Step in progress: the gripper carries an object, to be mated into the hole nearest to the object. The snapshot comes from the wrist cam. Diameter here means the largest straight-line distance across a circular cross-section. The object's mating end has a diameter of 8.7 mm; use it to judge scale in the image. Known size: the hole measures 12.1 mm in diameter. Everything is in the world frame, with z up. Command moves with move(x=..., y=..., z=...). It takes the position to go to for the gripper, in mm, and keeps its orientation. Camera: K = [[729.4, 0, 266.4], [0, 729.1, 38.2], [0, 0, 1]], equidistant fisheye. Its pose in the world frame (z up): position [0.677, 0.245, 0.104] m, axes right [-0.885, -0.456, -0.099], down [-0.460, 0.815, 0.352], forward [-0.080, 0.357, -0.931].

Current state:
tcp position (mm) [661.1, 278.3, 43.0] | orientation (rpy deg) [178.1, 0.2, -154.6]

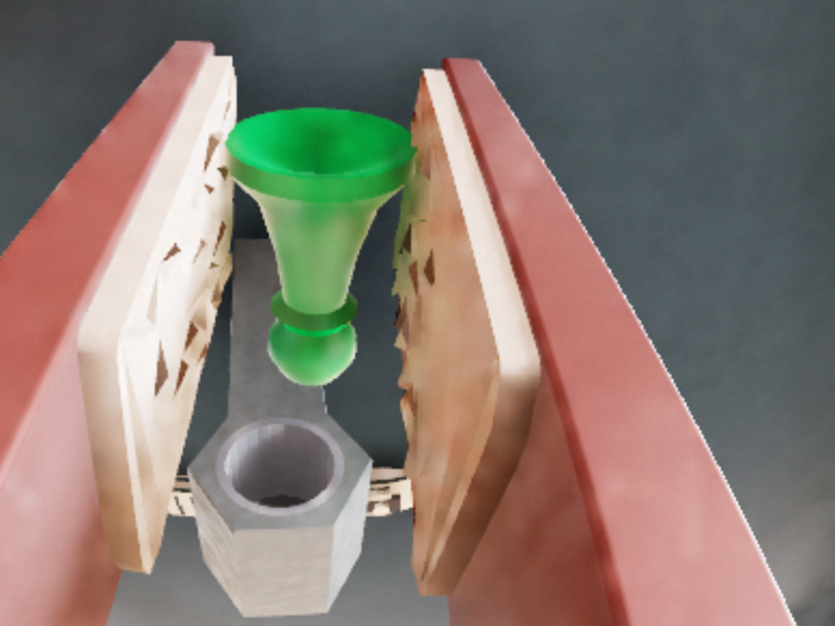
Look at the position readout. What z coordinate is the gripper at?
43.0 mm
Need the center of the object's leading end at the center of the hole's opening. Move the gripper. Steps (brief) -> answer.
Now at [661.1, 278.3, 43.0]
Move by [-3.2, 12.2, 3.1]
x: 661.1 - 3.2 = 657.9
y: 278.3 + 12.2 = 290.5
z: 43.0 + 3.1 = 46.1
Answer: move(x=657.9, y=290.5, z=46.1)
